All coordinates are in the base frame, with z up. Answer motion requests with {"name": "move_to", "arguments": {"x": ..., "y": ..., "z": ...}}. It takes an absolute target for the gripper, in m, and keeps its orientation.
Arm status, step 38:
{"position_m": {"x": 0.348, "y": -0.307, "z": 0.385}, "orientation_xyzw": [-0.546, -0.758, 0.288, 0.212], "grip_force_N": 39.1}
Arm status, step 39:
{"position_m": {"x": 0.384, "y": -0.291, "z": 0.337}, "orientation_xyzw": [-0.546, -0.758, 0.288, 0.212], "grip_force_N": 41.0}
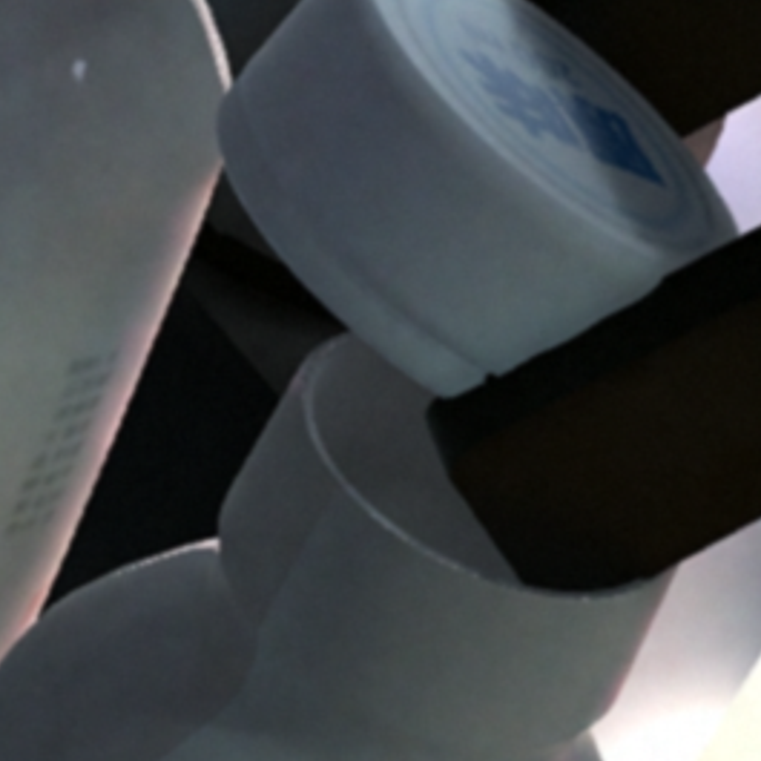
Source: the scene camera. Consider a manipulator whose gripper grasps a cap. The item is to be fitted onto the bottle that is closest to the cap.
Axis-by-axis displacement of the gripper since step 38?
{"x": 0.036, "y": 0.016, "z": -0.048}
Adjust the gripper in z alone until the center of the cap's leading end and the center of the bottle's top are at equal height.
{"name": "move_to", "arguments": {"x": 0.384, "y": -0.291, "z": 0.329}}
